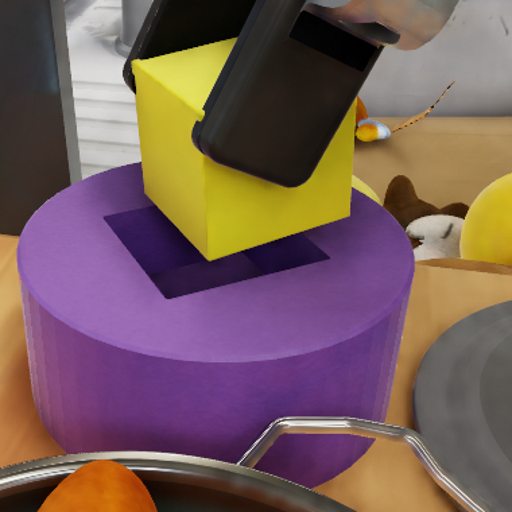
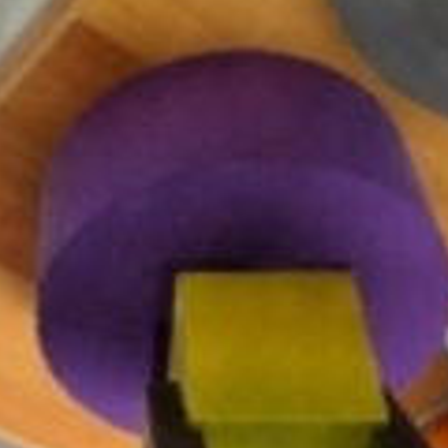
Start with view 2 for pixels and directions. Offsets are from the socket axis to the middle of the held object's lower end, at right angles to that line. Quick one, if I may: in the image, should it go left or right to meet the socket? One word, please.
left
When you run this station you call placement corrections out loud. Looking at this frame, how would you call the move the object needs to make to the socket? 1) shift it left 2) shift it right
1
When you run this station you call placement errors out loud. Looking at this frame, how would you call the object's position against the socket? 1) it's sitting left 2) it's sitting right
2
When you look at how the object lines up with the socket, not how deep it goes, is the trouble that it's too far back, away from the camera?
No
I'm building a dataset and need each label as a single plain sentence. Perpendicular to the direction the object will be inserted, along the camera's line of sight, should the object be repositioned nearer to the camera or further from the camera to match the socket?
It should be repositioned further from the camera.
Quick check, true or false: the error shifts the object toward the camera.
True
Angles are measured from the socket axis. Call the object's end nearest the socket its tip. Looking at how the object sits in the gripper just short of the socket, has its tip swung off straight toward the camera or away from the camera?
Its tip has swung 5° toward the camera.
